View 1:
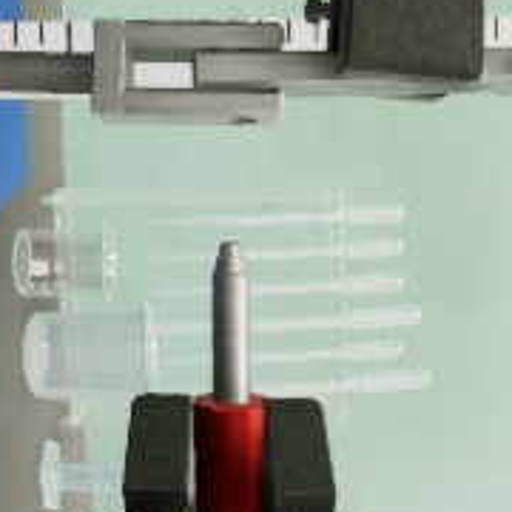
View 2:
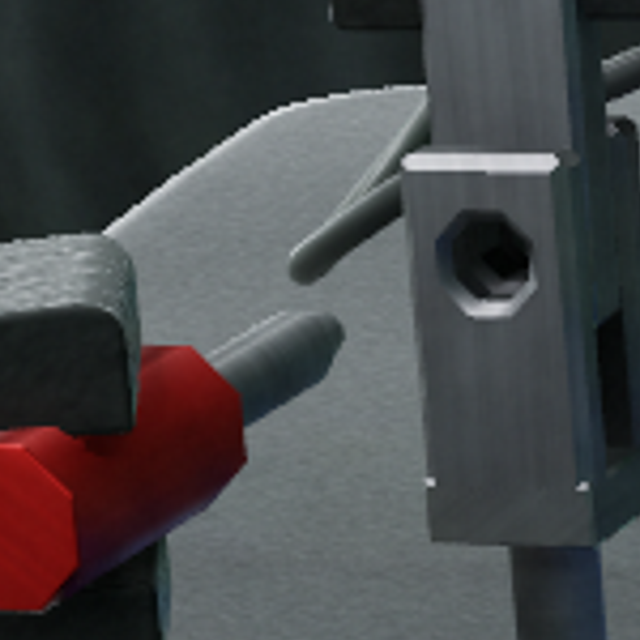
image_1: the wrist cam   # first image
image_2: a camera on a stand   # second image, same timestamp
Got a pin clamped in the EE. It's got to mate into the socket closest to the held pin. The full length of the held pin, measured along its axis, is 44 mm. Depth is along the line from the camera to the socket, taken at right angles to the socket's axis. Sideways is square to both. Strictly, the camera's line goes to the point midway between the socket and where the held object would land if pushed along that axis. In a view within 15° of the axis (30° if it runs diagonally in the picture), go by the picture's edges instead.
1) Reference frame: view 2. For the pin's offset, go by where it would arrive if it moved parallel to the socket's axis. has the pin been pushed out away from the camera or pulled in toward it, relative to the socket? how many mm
pushed out away from the camera, 3.0 mm
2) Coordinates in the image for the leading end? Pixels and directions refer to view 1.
(230, 241)
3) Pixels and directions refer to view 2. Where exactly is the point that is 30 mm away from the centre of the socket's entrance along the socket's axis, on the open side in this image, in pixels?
(276, 382)
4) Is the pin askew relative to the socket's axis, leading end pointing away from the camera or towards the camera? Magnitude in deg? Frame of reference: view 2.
1° away
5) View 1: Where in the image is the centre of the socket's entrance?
(232, 120)
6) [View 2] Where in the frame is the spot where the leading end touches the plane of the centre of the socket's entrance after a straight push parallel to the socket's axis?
(442, 266)
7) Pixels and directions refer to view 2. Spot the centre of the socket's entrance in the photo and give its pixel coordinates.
(486, 263)
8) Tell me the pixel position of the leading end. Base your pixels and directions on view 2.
(326, 331)
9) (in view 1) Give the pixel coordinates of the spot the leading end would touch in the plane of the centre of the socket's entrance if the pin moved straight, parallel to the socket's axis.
(230, 116)
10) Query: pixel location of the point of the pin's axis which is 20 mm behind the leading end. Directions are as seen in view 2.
(183, 417)
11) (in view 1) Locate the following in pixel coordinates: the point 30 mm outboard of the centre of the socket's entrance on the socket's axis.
(233, 335)
